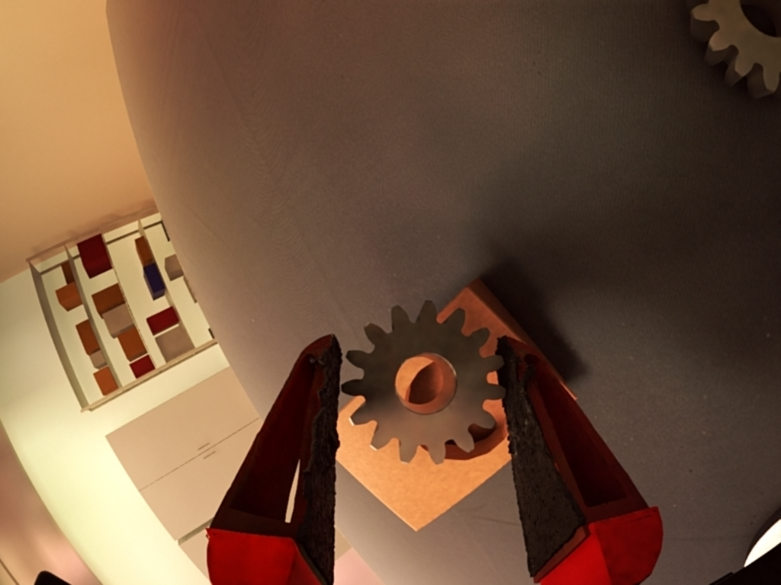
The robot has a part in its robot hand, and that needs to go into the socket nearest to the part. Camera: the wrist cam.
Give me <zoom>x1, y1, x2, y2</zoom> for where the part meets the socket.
<zoom>280, 200, 570, 490</zoom>
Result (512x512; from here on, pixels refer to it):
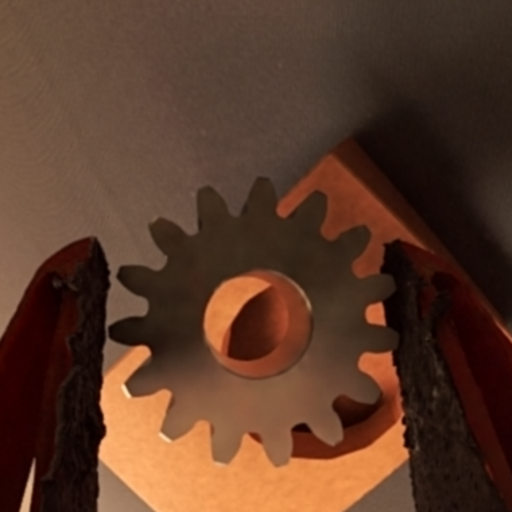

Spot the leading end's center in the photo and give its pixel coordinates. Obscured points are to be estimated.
(246, 318)

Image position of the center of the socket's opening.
(317, 370)

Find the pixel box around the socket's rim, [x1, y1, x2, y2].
[218, 273, 416, 459]

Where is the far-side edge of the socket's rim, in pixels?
(297, 458)

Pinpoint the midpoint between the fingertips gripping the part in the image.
(249, 274)

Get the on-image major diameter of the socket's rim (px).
199 px

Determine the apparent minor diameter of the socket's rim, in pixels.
185 px

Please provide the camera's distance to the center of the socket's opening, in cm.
14.3 cm

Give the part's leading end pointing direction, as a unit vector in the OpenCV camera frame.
[0.01, 0.21, 0.98]

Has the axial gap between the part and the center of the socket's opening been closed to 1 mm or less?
No

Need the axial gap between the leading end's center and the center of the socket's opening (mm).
21.7 mm

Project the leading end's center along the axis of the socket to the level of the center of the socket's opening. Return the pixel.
(257, 294)

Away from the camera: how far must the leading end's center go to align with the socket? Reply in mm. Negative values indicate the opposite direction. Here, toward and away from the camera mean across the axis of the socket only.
14.2

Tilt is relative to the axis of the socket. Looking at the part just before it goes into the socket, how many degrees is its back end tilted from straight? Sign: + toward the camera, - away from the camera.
+14°

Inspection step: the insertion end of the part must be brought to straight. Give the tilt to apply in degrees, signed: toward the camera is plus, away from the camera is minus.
14°

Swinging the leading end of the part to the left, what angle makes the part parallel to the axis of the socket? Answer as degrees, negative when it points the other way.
-8

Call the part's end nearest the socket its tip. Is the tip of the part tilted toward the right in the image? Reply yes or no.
no

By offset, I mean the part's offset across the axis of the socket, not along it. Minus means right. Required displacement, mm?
-15.7 mm

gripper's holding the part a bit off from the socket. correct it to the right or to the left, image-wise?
to the right
